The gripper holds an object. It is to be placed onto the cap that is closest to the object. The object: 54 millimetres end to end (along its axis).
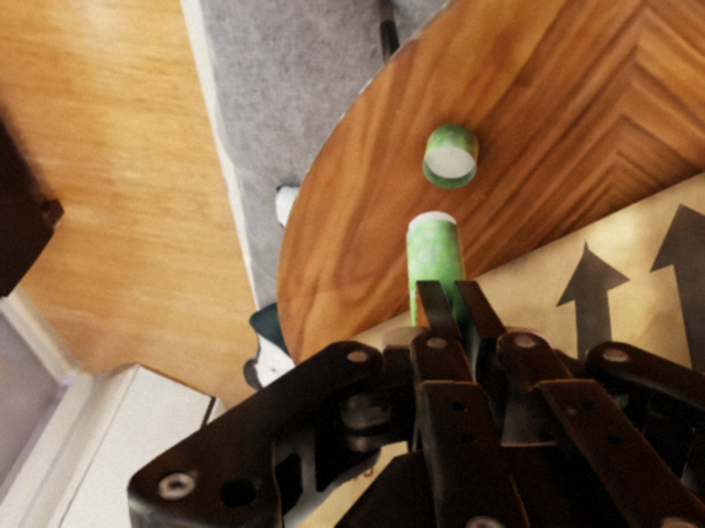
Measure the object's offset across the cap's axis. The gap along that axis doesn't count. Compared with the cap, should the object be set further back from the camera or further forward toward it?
Further forward
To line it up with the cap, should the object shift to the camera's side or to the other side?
the camera's side
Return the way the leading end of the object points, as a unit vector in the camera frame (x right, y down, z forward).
[-0.01, -0.86, 0.51]
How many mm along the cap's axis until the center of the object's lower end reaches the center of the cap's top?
20 mm
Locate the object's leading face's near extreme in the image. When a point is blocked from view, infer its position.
(435, 209)
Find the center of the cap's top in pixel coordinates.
(450, 159)
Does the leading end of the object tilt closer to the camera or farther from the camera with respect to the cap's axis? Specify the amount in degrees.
closer, 10°
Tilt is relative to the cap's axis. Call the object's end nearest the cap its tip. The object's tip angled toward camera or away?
toward
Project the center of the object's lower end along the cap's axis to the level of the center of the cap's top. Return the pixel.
(438, 185)
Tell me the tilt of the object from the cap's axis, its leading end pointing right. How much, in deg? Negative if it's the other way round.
-13
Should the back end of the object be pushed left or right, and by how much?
Left, 13°
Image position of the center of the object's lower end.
(431, 223)
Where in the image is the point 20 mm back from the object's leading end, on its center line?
(436, 274)
